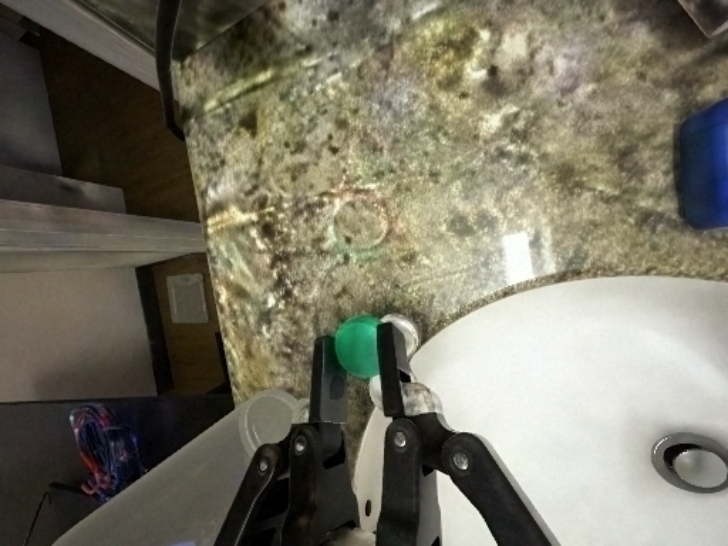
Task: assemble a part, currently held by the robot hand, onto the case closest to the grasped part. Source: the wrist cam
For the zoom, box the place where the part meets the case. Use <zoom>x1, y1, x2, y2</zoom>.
<zoom>290, 270, 440, 420</zoom>
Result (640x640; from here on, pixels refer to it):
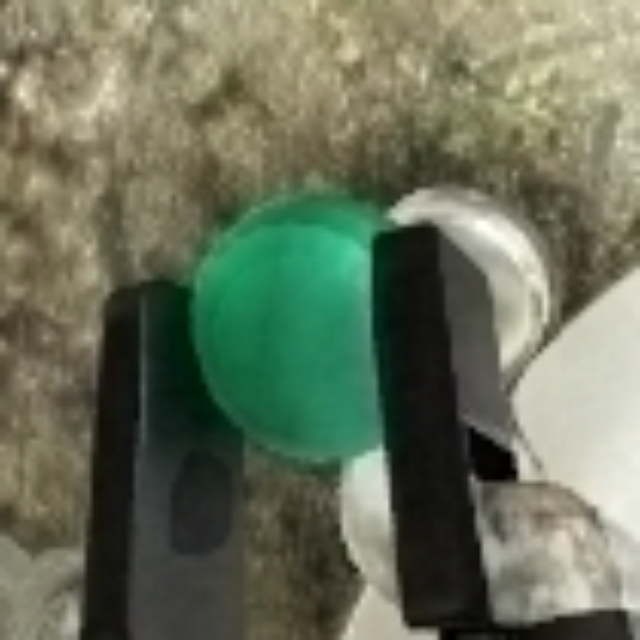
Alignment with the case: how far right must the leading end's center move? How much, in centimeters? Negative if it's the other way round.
1.05
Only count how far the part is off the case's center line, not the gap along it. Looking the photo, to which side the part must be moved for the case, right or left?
Right
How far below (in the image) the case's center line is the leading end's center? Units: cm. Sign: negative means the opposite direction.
-0.49
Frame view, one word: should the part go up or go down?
down
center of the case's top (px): [446, 304]
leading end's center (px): [326, 315]
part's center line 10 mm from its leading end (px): [300, 347]
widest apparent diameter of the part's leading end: 261 px
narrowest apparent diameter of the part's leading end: 229 px
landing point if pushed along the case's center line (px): [375, 262]
